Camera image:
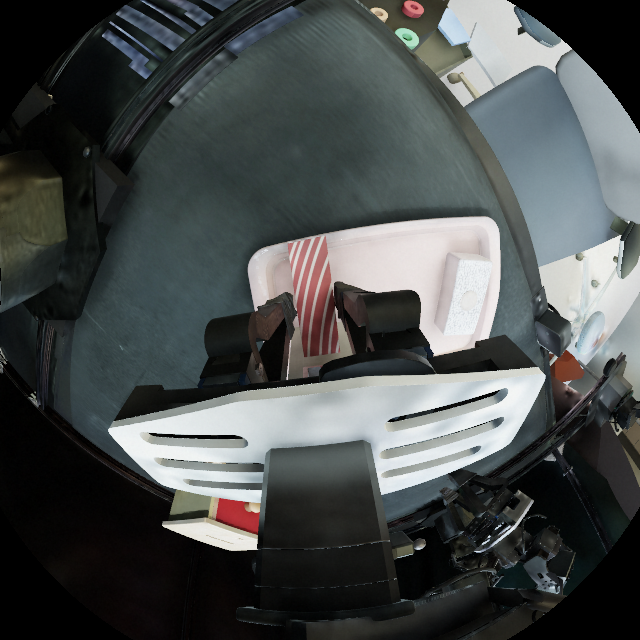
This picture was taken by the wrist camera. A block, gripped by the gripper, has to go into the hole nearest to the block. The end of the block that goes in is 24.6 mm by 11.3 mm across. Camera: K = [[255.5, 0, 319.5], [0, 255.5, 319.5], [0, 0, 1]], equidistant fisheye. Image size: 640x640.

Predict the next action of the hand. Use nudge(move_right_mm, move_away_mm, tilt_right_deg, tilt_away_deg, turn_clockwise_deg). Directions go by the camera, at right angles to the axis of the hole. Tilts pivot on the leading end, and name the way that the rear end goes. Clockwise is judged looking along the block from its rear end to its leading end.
nudge(2.3, -14.2, 1, -17, 1)

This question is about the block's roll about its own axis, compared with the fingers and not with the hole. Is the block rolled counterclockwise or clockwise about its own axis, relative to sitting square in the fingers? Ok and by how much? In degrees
1° counterclockwise

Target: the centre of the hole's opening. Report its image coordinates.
[328, 372]

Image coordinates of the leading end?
[322, 352]

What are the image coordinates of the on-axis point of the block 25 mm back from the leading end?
[316, 317]

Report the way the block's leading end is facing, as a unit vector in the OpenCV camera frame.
[0.14, 0.97, 0.20]

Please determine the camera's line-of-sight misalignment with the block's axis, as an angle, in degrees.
71

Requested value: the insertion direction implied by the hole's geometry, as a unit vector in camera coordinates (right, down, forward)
[0.11, 0.87, 0.48]

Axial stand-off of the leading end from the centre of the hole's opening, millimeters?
6 mm

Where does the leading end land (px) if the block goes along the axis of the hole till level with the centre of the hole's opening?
[323, 359]

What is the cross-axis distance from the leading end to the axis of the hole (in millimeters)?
14
